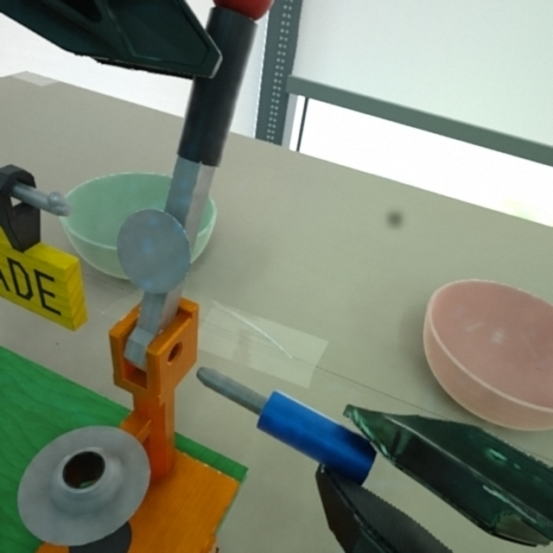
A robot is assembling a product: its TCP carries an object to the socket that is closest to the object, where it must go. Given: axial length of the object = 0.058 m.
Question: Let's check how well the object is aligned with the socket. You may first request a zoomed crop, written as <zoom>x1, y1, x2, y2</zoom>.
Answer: <zoom>130, 310, 310, 490</zoom>
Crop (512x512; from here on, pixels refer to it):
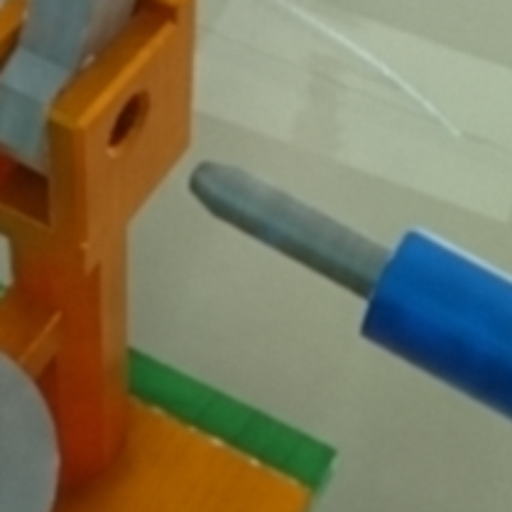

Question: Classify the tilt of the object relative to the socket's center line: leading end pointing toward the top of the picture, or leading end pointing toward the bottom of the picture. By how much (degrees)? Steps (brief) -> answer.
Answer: Leading end at (195, 174)
30 mm back along its center line: (434, 304)
If it were straight, that would be at (441, 289)
The difference has a component of 16.9 px toward the bottom of the picture
At about 9.8 px/mm, that's 16.9 / 9.8 = 1.7 mm
Its rear end leans asin(1.7 / 30) = 3° that way, so its leading end points toward the top of the picture
=> 3° up
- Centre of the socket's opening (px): (128, 122)
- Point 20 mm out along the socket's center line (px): (286, 196)
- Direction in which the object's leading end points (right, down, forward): [-0.88, -0.41, 0.24]
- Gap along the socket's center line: 9.0 mm
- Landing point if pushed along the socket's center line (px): (126, 141)
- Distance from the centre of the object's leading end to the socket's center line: 2.9 mm
